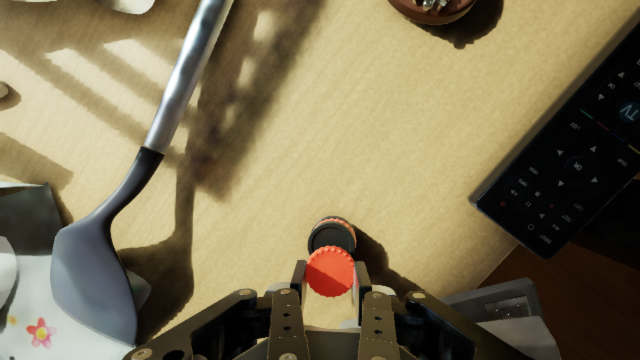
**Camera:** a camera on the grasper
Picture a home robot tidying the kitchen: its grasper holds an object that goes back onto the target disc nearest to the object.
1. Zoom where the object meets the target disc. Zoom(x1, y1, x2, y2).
zoom(260, 200, 400, 340)
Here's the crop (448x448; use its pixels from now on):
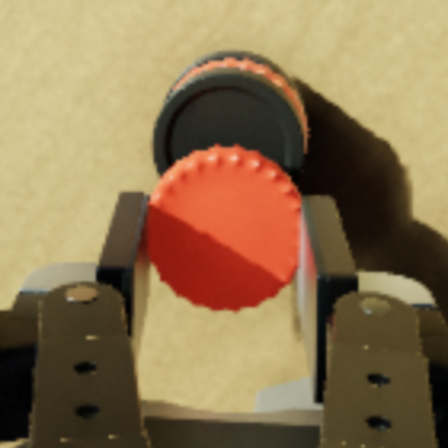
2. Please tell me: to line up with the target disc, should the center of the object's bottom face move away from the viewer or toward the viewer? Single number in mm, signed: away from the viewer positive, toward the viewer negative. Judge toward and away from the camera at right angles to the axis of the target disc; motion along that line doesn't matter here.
-12
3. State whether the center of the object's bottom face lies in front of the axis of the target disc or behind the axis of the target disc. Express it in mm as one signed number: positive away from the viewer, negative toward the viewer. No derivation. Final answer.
12
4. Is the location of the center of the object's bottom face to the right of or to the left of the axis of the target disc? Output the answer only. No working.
right
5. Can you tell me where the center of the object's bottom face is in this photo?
(225, 221)
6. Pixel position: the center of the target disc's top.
(227, 149)
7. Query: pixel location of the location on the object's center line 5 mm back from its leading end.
(226, 232)
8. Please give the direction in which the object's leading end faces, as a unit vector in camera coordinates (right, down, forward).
[0.03, -0.09, 1.00]
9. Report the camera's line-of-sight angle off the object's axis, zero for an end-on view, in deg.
23
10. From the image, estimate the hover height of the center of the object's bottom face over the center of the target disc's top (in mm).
6
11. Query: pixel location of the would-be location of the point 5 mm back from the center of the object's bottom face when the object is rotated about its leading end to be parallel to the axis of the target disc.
(223, 232)
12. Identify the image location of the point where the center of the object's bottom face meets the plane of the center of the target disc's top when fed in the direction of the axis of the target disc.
(229, 210)
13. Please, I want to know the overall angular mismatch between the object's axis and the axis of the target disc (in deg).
7
